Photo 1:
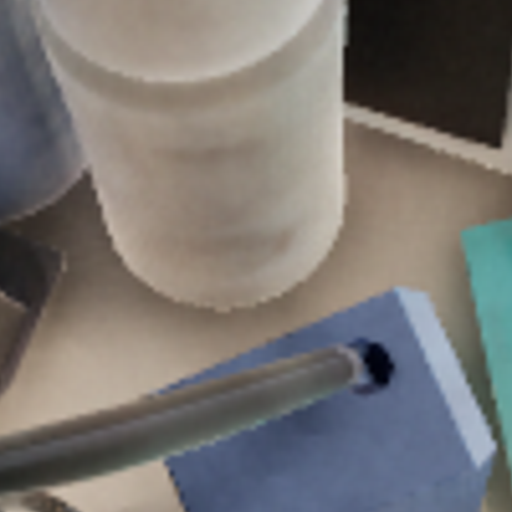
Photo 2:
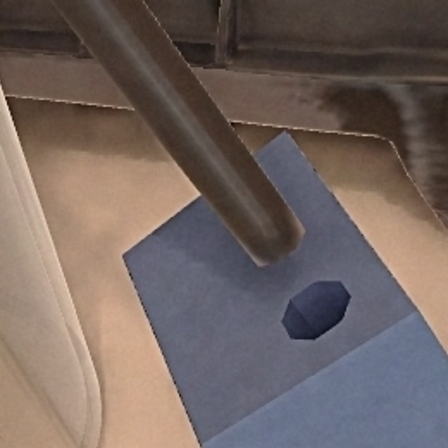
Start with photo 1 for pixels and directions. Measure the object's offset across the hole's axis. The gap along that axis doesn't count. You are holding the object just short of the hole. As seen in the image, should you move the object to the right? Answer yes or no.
Yes
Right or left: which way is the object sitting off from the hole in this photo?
left
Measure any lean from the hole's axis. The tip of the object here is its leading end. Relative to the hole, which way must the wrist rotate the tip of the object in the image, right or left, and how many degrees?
Left, 11.1 degrees
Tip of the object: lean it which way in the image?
Left
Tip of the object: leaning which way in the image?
Right
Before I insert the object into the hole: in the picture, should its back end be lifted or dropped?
Lifted
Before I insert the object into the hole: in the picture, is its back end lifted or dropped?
Dropped
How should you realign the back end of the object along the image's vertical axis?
Tilt it up
